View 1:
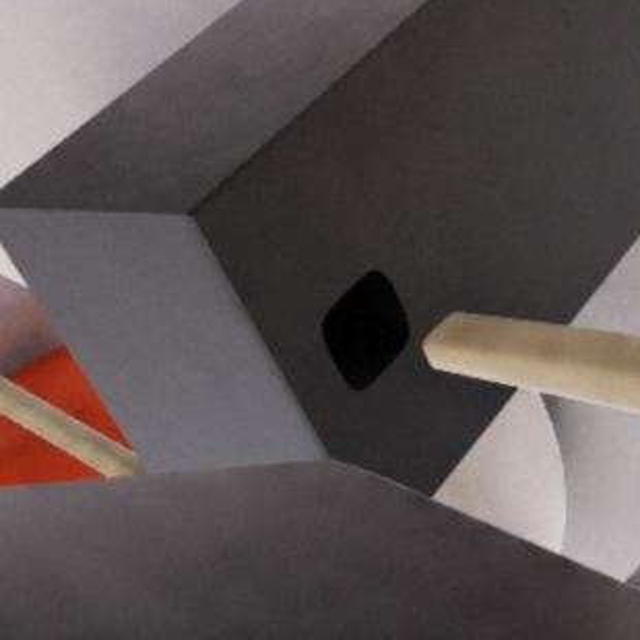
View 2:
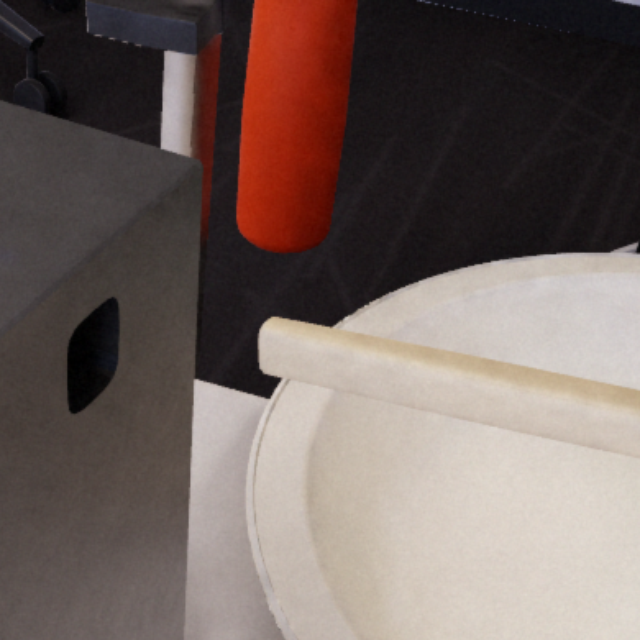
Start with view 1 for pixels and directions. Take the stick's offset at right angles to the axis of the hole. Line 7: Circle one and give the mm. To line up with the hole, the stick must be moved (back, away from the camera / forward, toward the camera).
Back, away from the camera, 6.5 mm
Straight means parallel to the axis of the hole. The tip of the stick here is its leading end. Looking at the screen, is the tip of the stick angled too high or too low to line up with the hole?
Too high
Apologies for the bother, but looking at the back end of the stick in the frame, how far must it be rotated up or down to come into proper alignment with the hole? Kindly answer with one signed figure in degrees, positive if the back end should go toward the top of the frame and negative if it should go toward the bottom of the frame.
+2°
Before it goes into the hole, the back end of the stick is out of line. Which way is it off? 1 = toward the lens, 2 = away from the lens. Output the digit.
1
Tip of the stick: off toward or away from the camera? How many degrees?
Away, 6°
